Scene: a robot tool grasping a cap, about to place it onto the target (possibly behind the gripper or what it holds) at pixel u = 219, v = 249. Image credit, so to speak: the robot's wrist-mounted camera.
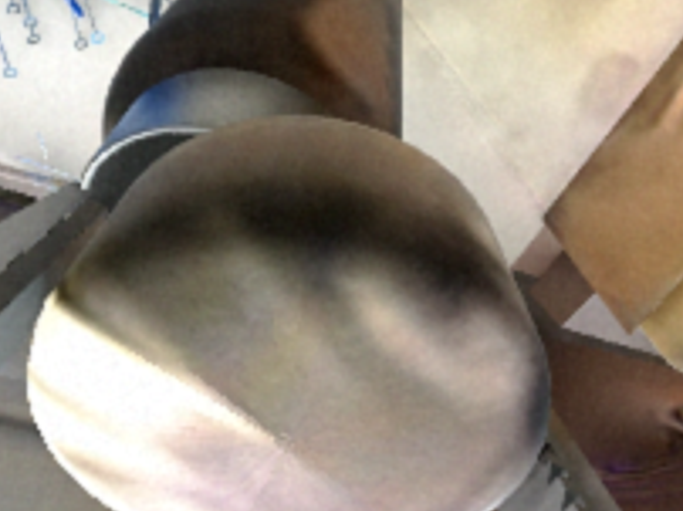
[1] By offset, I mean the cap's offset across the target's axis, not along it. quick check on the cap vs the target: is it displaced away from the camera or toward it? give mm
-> toward the camera, 9.7 mm
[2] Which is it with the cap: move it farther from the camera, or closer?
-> Move it farther from the camera, 9.7 mm.
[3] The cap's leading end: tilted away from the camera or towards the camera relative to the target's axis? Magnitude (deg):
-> away, 10 degrees
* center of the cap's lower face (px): (302, 304)
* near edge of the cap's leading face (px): (364, 125)
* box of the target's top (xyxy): [76, 122, 363, 338]
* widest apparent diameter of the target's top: 299 px
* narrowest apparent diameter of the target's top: 200 px
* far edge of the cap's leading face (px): (260, 424)
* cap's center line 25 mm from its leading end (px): (288, 426)
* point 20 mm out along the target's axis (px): (190, 327)
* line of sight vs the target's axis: 47 degrees
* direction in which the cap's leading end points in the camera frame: [0.04, -0.54, 0.84]
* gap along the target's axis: 16.5 mm
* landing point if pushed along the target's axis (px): (313, 240)
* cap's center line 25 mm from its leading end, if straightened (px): (276, 442)
